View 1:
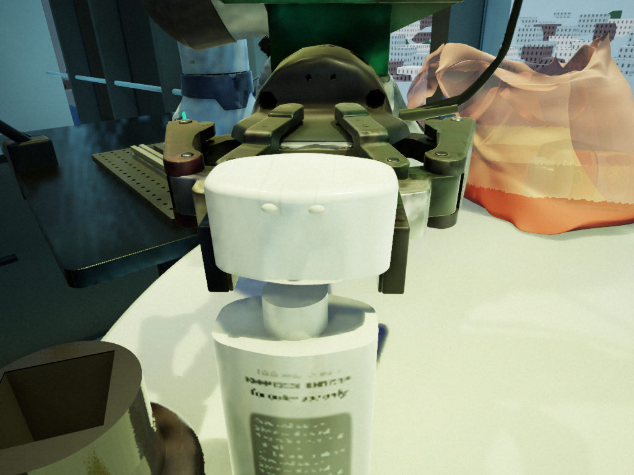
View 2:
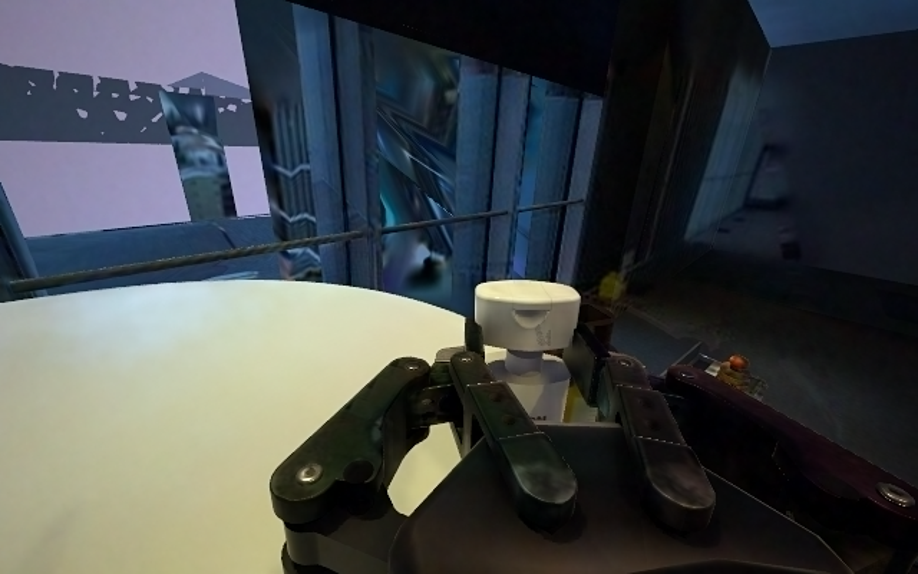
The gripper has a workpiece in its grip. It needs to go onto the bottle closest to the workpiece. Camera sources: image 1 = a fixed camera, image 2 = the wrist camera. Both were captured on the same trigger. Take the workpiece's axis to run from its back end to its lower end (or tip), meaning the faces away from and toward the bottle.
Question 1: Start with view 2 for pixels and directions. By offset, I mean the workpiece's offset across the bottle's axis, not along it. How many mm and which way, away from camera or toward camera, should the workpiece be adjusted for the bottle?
4.2 mm away from the camera.
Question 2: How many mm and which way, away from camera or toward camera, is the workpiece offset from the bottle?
4.2 mm toward the camera.
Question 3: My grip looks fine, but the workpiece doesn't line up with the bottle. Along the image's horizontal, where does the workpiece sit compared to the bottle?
To the left of it.
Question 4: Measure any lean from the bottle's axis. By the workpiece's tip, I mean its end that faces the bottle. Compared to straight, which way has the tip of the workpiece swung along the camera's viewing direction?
Toward the camera
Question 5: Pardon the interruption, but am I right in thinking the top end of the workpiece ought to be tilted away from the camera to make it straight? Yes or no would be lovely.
No
